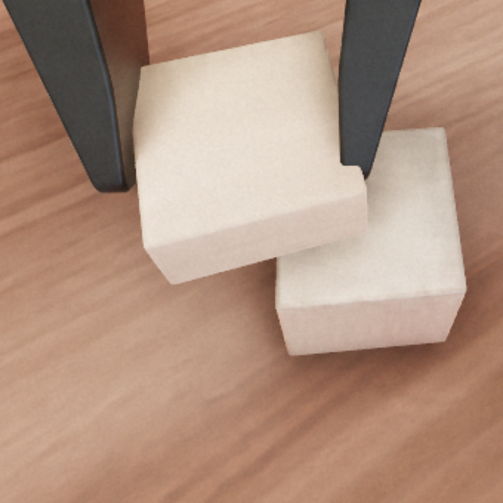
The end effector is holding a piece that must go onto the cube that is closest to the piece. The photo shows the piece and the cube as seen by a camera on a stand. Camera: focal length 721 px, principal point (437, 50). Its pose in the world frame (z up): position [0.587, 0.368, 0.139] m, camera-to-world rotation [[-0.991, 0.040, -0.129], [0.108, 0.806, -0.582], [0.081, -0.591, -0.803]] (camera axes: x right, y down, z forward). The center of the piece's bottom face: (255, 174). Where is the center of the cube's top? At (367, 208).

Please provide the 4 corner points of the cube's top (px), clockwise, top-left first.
(278, 133), (446, 124), (468, 292), (274, 308)

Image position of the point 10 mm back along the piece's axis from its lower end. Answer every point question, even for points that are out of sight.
(247, 144)

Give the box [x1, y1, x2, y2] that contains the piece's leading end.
[151, 81, 368, 287]

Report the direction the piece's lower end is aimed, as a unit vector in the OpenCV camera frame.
[-0.08, 0.58, 0.81]

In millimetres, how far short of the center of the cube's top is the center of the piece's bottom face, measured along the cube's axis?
3.8 mm

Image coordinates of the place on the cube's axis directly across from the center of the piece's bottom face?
(367, 198)

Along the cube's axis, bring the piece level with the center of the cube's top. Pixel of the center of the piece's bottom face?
(258, 185)

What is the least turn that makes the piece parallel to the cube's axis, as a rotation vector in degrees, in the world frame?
[1, 0, 0]

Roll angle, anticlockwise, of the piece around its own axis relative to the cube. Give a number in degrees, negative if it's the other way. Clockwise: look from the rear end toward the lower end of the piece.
+12

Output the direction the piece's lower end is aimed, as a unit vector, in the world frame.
[0.00, -0.02, -1.00]

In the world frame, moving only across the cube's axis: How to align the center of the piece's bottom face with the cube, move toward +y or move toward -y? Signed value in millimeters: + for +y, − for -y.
+5.3

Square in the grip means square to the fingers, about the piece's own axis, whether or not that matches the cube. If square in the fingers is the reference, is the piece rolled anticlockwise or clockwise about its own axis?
anticlockwise

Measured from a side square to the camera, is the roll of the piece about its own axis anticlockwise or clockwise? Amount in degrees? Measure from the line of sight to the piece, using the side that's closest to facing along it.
clockwise, 4°

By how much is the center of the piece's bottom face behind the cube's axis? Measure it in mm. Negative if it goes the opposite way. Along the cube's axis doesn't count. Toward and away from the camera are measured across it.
+7.3

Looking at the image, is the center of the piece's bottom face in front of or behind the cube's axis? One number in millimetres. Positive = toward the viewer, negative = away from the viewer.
-7.3

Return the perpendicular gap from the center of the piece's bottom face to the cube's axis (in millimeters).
18.1 mm
